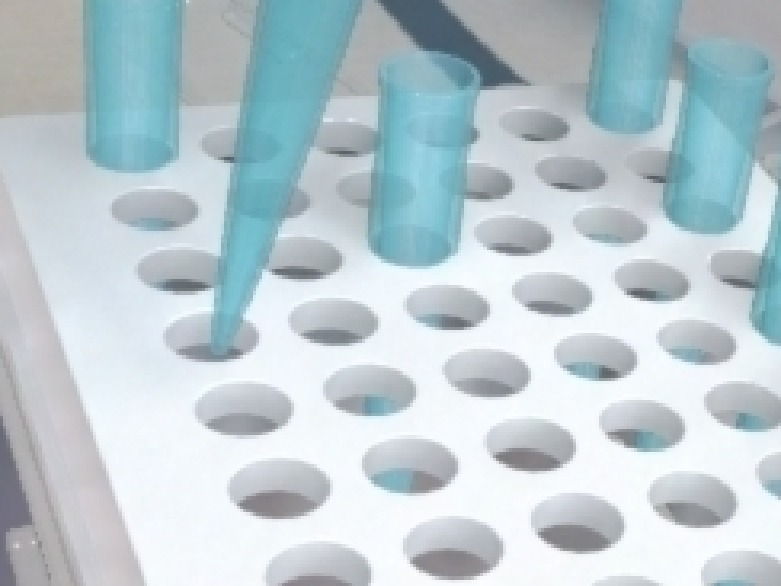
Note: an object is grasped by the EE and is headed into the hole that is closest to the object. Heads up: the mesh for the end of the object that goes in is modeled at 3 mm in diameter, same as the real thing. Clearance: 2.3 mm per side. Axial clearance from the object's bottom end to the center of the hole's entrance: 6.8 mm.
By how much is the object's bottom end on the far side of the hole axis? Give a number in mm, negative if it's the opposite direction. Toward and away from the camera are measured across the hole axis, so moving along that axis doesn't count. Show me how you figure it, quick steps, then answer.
Bottom at (219, 347), hole at (244, 406)
Gap along the axis ≈ 6.8 mm
Pushed straight in, it lands at (215, 414)
Its miss has a component of 8.2 px towards the camera
Scale that way ≈ 7.46 px/mm
Offset = 8.2 / 7.46 = 1.1 mm
So: -1.1
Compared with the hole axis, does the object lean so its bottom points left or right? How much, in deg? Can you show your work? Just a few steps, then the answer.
Bottom at (219, 347)
30 mm back along its center line: (289, 82)
If it were straight, that would be at (242, 17)
The difference has a component of 51.1 px right
At about 14.75 px/mm, that's 51.1 / 14.75 = 3.5 mm
Its top leans asin(3.5 / 30) = 7° that way, so its bottom points left
So: Left, 7°
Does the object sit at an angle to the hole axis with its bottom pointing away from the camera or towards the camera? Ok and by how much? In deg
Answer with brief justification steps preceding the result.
If it were straight, the object would be seen about 54° from end-on
It's seen about 40° from end-on
Its top leans 54 - 40 = 14° towards the camera, so its bottom points away from the camera
So: Away, 14°
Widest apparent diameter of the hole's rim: 96 px
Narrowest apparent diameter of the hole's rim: 55 px
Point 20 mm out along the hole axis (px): (259, 204)
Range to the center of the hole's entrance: 16.8 cm
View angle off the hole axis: 52°
